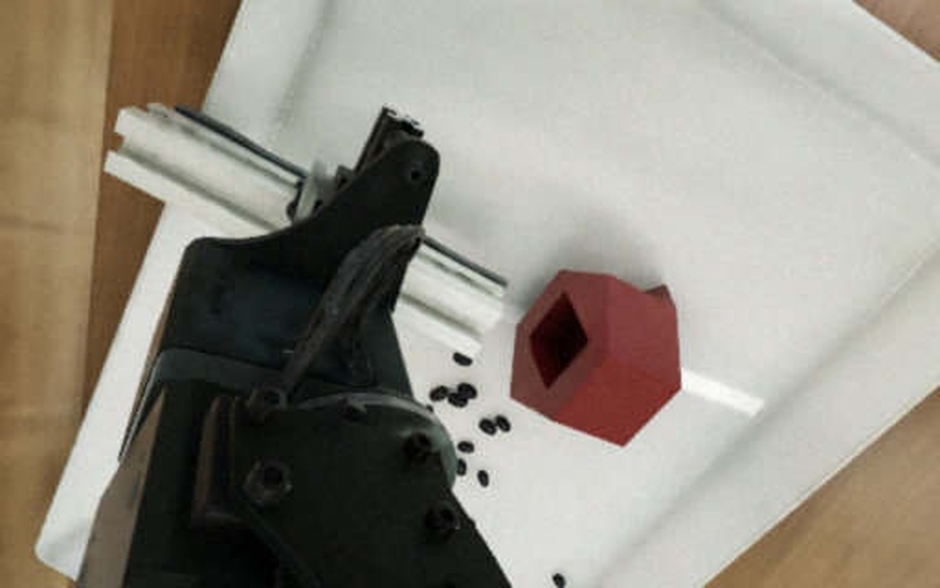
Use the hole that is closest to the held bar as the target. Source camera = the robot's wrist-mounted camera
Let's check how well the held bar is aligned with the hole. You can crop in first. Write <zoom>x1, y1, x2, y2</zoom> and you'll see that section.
<zoom>330, 200, 650, 520</zoom>
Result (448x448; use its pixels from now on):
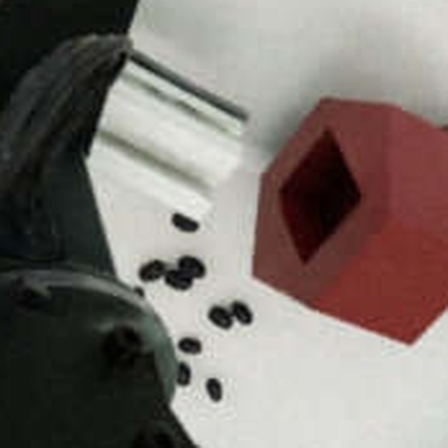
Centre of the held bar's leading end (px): (226, 166)
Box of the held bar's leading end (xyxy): [201, 111, 249, 226]
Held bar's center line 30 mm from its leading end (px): (113, 107)
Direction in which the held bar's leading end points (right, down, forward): [0.88, 0.46, 0.14]
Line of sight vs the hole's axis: 56.3°
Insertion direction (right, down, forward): [0.83, 0.37, 0.41]
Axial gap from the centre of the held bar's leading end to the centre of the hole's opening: 24.6 mm
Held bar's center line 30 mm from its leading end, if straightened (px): (115, 117)
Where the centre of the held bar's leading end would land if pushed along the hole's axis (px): (306, 201)

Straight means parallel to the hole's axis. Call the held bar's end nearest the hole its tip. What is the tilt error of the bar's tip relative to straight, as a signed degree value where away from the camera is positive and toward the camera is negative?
-16.5°

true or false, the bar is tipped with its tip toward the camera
true

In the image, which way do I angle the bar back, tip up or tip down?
Tip up

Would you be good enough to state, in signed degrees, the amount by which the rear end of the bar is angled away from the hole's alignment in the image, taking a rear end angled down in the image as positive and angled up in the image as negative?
-3.9°

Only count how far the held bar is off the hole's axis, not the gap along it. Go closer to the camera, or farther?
Closer.

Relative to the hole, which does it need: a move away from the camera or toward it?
toward

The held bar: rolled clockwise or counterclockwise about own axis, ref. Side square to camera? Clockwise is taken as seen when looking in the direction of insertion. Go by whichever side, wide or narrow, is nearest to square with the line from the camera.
Clockwise
